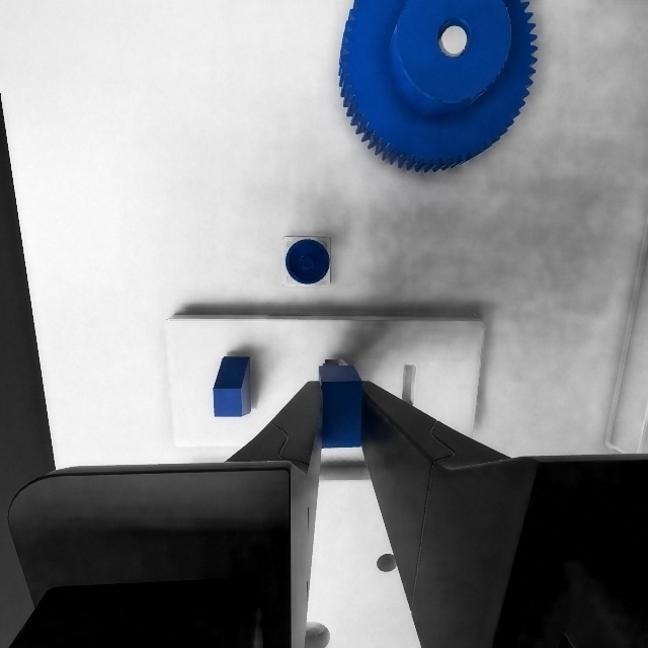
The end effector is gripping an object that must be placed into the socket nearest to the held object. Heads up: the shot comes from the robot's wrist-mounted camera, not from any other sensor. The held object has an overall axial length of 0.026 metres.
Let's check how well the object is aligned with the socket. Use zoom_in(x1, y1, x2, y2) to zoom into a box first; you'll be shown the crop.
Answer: zoom_in(270, 320, 380, 430)
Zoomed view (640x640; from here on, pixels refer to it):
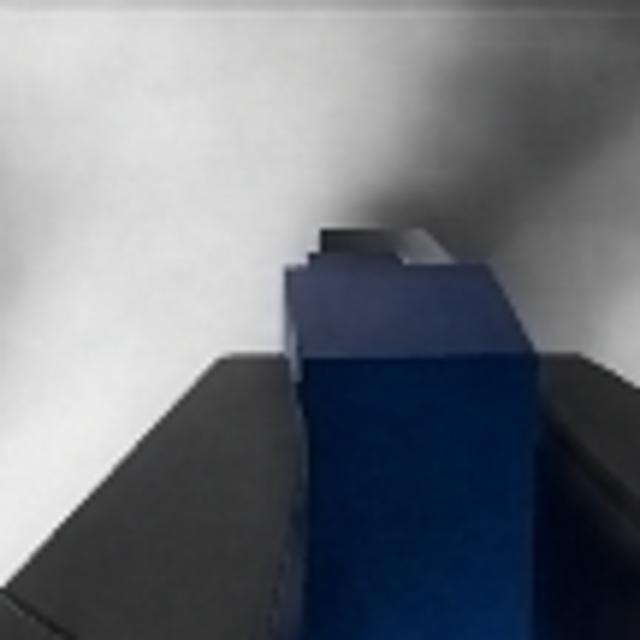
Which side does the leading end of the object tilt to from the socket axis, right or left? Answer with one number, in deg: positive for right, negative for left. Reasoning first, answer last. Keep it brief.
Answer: Leading end at (368, 376)
20 mm back along its center line: (403, 502)
If it were straight, that would be at (396, 511)
The difference has a component of 8.5 px right
At about 18.66 px/mm, that's 8.5 / 18.66 = 0.5 mm
Its tail end leans asin(0.5 / 20) = 1° that way, so its leading end points left
So: -1
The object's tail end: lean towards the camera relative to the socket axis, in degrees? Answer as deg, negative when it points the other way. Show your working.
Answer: Leading end at (368, 376)
20 mm back along its center line: (403, 502)
If it were straight, that would be at (396, 511)
The difference has a component of 7.1 px towards the camera
At about 17.24 px/mm, that's 7.1 / 17.24 = 0.4 mm
Its tail end leans asin(0.4 / 20) = 1° that way, so its leading end points away from the camera
So: +1
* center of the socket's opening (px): (396, 367)
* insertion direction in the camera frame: [-0.05, -0.19, 0.98]
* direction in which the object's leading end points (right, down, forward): [-0.07, -0.17, 0.98]
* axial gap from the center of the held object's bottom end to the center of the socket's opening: 1.3 mm
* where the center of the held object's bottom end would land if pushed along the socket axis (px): (366, 368)
